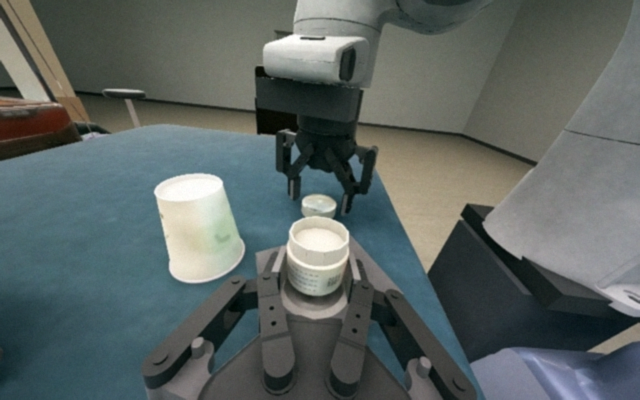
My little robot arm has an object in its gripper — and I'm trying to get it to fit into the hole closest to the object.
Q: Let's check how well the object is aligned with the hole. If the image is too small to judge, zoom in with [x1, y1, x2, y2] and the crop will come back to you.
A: [220, 210, 370, 360]
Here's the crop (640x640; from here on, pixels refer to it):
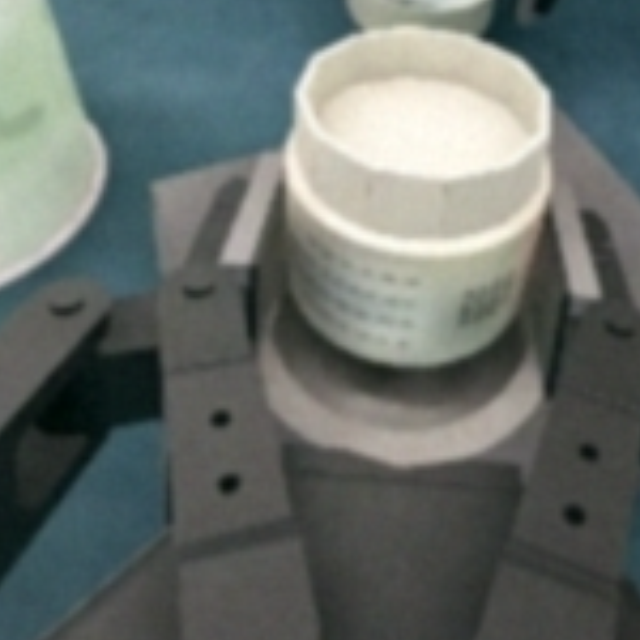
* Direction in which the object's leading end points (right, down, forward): [-0.09, 0.90, 0.43]
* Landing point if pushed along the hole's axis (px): (405, 276)
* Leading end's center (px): (406, 267)
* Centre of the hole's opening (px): (401, 299)
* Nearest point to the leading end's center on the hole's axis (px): (402, 290)

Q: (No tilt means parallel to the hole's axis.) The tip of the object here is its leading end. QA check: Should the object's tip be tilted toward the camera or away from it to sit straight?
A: The tip should be tilted 6° away from the camera.

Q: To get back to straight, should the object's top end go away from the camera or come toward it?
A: Toward
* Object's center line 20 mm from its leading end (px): (414, 193)

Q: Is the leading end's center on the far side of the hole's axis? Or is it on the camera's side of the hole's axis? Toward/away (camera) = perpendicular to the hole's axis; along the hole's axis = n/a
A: Far side
